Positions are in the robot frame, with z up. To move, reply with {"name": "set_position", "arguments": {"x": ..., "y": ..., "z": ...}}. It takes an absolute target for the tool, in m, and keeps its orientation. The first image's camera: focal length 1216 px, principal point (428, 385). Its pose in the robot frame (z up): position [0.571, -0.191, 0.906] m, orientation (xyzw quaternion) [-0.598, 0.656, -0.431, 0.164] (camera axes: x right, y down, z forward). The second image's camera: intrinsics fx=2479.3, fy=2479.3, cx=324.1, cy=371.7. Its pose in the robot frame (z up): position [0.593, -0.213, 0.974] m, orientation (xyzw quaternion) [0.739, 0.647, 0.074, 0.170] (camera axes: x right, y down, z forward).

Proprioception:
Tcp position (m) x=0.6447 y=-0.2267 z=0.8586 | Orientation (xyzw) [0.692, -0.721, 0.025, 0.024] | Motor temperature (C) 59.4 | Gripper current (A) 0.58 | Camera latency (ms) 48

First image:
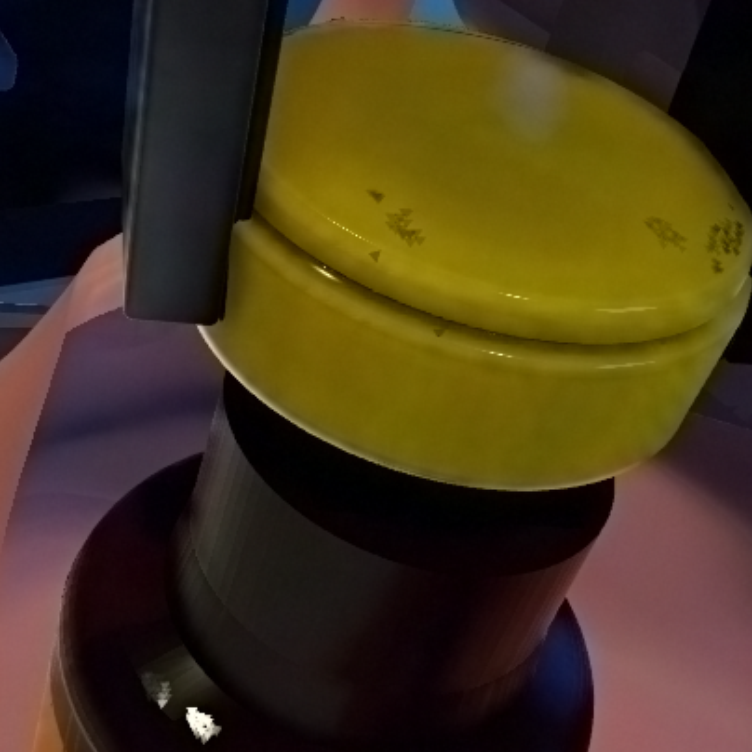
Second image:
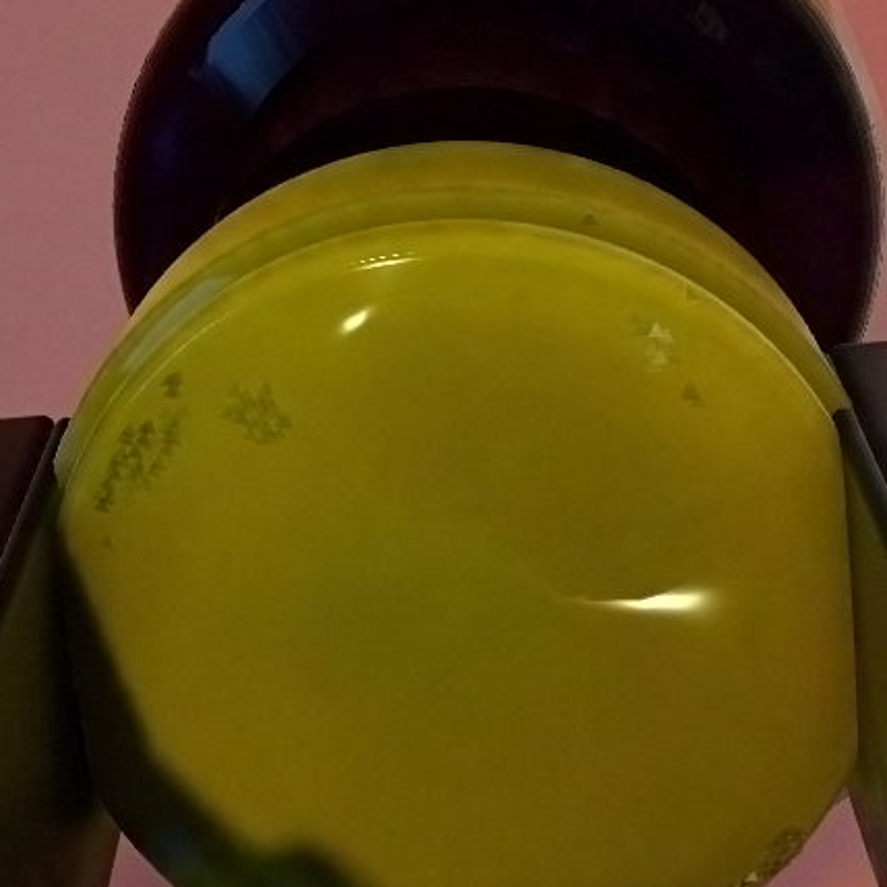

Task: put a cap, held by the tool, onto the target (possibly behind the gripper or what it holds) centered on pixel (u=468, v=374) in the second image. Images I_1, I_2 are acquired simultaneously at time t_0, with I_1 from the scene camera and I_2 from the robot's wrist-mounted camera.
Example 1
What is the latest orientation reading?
[0.692, -0.721, 0.025, 0.024]
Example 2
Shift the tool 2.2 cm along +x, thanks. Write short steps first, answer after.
Now at x=0.6447 y=-0.2267 z=0.8586
Move by x=0.0220 y=0.0000 z=0.0000
x: 0.6447 + 0.0220 = 0.6667
y: -0.2267 + 0.0000 = -0.2267
z: 0.8586 + 0.0000 = 0.8586
Answer: {"name": "set_position", "arguments": {"x": 0.6667, "y": -0.2267, "z": 0.8586}}
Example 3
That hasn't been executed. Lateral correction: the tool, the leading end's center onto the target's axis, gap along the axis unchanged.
{"name": "set_position", "arguments": {"x": 0.6396, "y": -0.2262, "z": 0.8586}}
